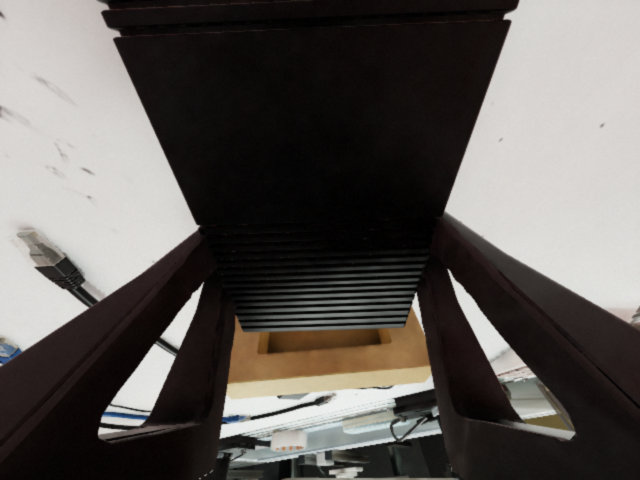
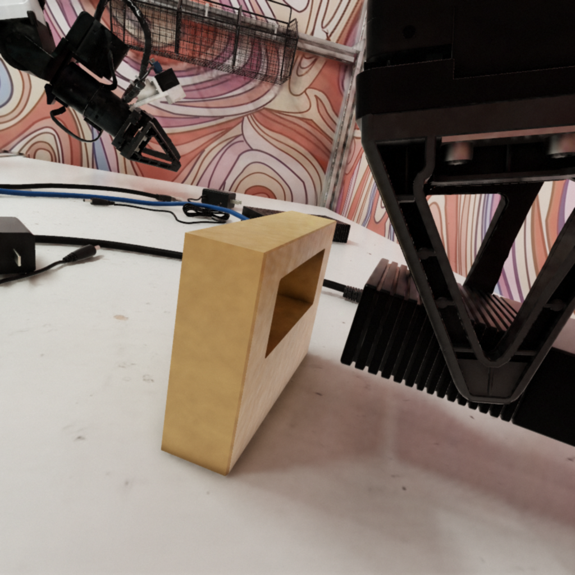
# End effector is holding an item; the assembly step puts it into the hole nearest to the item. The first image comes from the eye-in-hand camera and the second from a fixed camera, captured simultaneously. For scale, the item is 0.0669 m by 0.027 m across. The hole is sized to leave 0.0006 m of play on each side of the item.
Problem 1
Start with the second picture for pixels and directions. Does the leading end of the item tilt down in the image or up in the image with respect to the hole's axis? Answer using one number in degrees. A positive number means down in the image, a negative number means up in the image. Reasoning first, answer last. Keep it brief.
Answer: Leading end at [362, 300]
50 mm back along its center line: [498, 345]
If it were straight, that would be at [501, 337]
The difference has a component of 8.3 px down in the image
At about 2.83 px/mm, that's 8.3 / 2.83 = 2.9 mm
Its tail end leans asin(2.9 / 50) = 3° that way, so its leading end points up in the image
=> -3

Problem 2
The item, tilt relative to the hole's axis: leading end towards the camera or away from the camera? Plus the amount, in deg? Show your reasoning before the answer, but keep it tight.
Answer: Leading end at [362, 300]
50 mm back along its center line: [498, 345]
If it were straight, that would be at [501, 337]
The difference has a component of 0.3 px away from the camera
At about 0.84 px/mm, that's 0.3 / 0.84 = 0.4 mm
Its tail end leans asin(0.4 / 50) = 0° that way
=> 0°

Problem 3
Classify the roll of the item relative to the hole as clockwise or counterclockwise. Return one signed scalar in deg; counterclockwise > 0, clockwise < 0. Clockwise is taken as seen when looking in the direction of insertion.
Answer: -3

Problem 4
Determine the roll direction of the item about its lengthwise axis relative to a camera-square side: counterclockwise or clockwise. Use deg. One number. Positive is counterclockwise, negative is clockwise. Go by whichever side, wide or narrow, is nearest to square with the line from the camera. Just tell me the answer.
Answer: 14
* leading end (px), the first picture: [322, 304]
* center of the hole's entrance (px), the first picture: [323, 322]
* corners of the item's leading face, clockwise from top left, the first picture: [256, 284], [387, 280], [405, 329], [241, 334]
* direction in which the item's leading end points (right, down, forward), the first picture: [0.03, 0.80, 0.60]
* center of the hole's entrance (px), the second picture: [300, 294]
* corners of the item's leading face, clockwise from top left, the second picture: [380, 256], [362, 311], [336, 363], [362, 282]
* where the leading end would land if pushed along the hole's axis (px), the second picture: [302, 283]
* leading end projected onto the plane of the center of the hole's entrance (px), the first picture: [324, 330]

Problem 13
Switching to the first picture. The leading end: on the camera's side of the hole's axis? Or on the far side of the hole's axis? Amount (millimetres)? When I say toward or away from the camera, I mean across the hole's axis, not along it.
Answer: 4.5 mm to the camera's side

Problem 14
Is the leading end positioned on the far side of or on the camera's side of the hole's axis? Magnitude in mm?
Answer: 4.5 mm to the camera's side
